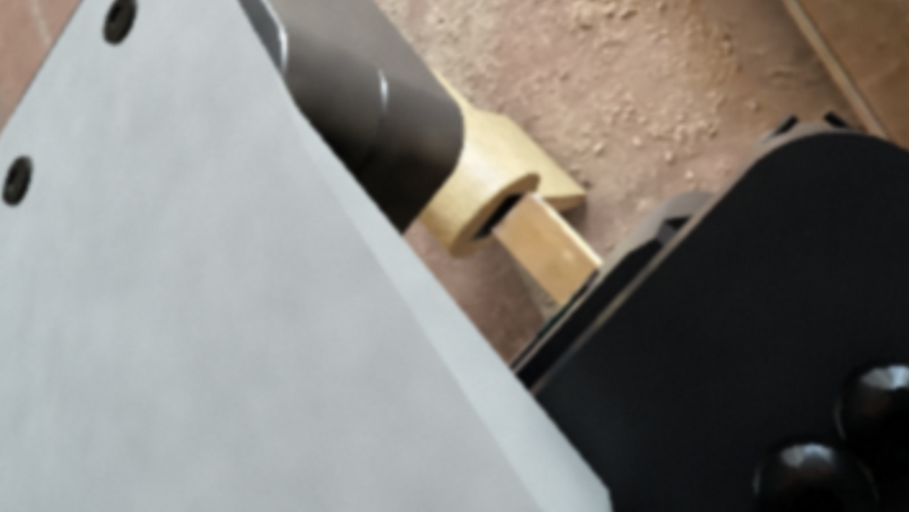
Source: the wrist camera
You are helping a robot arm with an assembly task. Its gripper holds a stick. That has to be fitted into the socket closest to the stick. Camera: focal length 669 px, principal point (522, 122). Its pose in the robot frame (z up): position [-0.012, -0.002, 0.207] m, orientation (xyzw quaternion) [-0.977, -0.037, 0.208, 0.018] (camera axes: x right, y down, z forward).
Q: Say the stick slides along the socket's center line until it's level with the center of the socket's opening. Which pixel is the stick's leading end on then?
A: (499, 197)

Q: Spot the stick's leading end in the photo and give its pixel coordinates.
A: (513, 211)

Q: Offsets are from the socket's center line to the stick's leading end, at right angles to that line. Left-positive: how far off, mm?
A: -3.5 mm

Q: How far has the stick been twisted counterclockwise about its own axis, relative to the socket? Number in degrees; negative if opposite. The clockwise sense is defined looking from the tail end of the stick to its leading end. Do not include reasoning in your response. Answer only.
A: -8

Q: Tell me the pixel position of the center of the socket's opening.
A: (497, 216)

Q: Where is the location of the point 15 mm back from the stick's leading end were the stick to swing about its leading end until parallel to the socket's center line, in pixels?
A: (560, 260)

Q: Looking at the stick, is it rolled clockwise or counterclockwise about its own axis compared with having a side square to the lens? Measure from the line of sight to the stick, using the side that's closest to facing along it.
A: counterclockwise

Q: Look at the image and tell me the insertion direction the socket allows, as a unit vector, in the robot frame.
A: [-0.80, 0.61, 0.00]

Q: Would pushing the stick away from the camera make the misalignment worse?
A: No

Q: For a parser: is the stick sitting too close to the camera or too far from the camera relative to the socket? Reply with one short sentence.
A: It is too close to the camera.

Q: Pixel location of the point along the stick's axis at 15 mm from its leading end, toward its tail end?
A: (560, 260)

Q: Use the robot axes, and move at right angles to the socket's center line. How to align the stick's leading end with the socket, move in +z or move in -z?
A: -z

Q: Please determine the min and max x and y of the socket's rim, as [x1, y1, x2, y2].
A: [469, 193, 524, 240]

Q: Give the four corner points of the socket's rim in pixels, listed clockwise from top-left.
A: (507, 195), (524, 193), (487, 236), (469, 240)

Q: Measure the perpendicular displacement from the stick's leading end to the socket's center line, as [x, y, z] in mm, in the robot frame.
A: [-4.2, -5.6, -8.4]

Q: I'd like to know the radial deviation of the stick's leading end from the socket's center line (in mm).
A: 10.9
